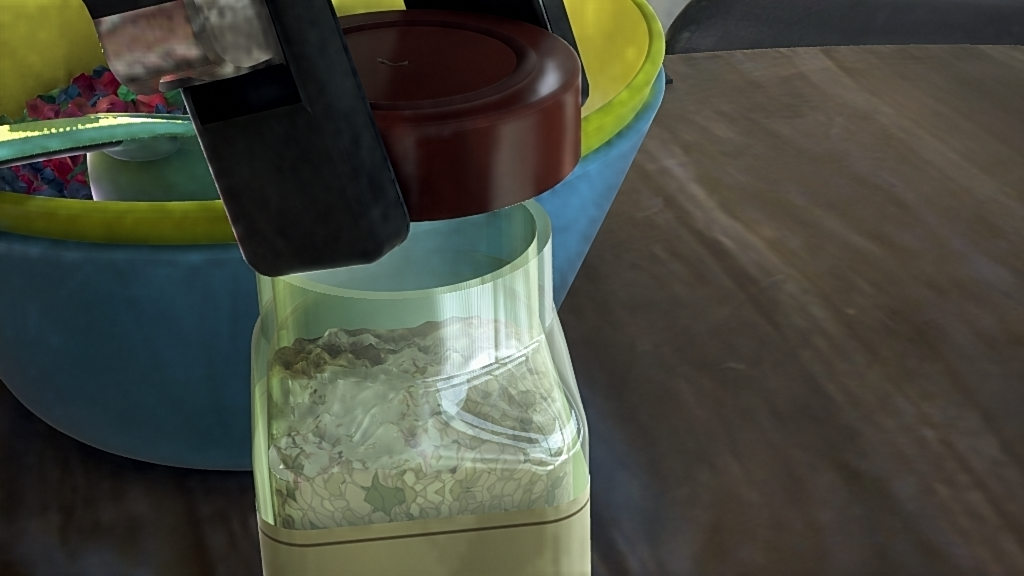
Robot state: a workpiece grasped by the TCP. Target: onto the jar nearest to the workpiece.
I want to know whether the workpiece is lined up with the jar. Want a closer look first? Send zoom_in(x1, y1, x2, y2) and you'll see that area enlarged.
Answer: zoom_in(140, 0, 650, 510)
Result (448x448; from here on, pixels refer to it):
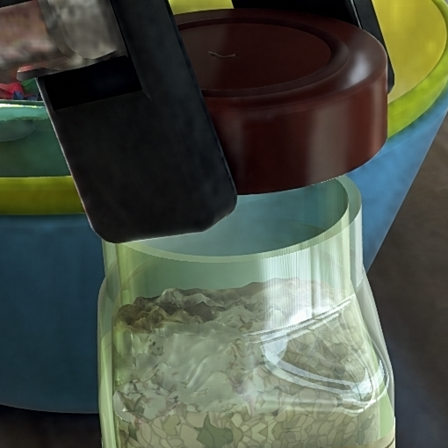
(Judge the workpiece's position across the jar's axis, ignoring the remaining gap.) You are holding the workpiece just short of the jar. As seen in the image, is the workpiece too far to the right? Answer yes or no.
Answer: Yes
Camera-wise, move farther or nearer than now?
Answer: Nearer
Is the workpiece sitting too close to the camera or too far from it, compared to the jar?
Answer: Too far
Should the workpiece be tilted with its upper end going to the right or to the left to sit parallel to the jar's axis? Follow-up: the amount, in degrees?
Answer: 0°
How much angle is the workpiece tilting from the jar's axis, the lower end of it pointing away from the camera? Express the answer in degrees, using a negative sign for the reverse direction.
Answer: 0
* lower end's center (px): (238, 133)
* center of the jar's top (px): (230, 203)
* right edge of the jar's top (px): (362, 195)
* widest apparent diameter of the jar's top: 263 px
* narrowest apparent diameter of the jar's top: 110 px
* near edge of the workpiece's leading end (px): (242, 196)
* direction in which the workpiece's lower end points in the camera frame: [0.02, 0.89, 0.46]
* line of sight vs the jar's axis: 65°
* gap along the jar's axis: 6.7 mm
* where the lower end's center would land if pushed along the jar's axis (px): (240, 174)
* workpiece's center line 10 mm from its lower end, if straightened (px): (234, 70)
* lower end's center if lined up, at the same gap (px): (228, 160)
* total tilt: 0°
